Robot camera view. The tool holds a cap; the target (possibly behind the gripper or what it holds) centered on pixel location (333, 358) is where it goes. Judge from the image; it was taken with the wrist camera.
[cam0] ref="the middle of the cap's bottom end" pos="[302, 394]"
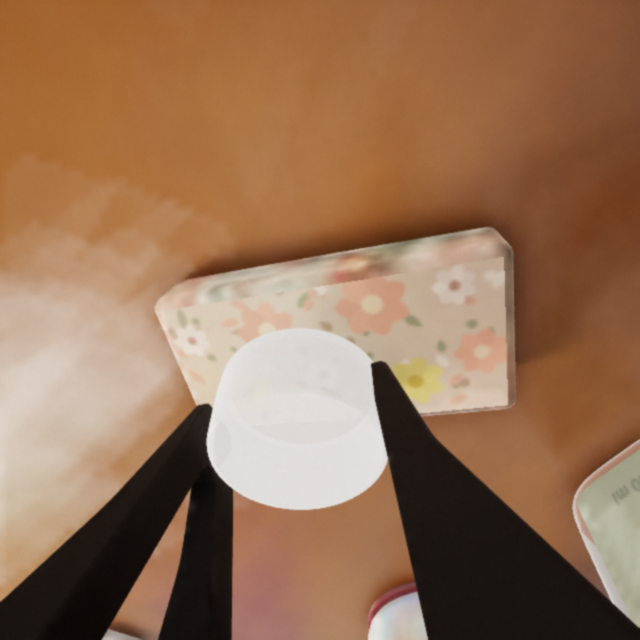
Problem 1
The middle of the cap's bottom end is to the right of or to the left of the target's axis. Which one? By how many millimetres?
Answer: 6.4 mm left
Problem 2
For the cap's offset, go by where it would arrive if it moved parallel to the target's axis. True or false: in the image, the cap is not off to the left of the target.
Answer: False
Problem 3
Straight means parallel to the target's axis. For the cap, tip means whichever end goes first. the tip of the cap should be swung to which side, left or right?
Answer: right
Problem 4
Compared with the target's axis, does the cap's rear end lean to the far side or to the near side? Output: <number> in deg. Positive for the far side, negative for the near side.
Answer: 3
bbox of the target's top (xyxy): [153, 248, 515, 435]
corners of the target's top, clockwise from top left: [153, 308], [509, 248], [515, 409], [210, 435]
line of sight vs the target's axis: 33 deg
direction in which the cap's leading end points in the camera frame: [0.01, -0.53, 0.85]
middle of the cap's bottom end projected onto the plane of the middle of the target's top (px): [312, 356]
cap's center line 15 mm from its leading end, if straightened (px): [291, 433]
